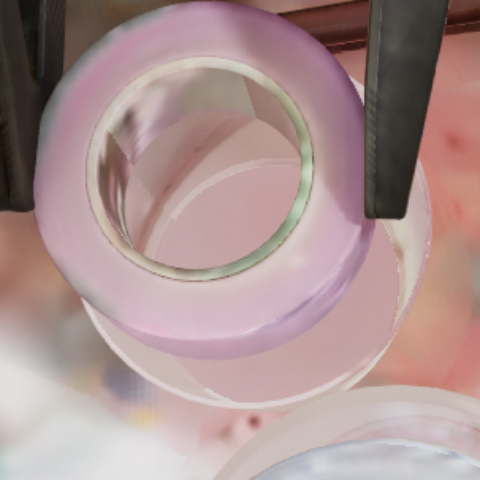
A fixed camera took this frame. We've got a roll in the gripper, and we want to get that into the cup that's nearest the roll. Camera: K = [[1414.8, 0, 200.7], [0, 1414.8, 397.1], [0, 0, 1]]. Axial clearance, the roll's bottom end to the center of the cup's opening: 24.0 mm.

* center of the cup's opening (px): (246, 226)
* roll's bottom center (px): (217, 203)
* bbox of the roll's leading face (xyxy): [61, 49, 377, 360]
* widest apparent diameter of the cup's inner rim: 356 px
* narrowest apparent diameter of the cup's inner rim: 343 px
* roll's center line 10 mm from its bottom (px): (206, 182)
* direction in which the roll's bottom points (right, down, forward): [0.15, 0.12, 0.98]
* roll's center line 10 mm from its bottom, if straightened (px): (207, 185)
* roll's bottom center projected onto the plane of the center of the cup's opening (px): (236, 238)

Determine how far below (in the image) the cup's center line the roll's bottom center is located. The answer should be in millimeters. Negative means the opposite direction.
2

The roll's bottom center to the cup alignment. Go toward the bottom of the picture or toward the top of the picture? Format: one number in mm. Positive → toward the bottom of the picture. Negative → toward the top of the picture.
-2

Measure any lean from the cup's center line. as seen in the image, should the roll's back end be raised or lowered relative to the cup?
it should be lowered.

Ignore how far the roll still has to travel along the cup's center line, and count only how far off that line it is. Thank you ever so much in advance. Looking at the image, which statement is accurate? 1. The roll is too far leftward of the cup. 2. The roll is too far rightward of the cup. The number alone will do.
1

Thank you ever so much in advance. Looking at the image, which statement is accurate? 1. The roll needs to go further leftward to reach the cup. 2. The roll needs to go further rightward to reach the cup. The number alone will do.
2

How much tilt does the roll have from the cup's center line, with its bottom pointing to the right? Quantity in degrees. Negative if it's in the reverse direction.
0.8
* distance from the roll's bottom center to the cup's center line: 2 mm
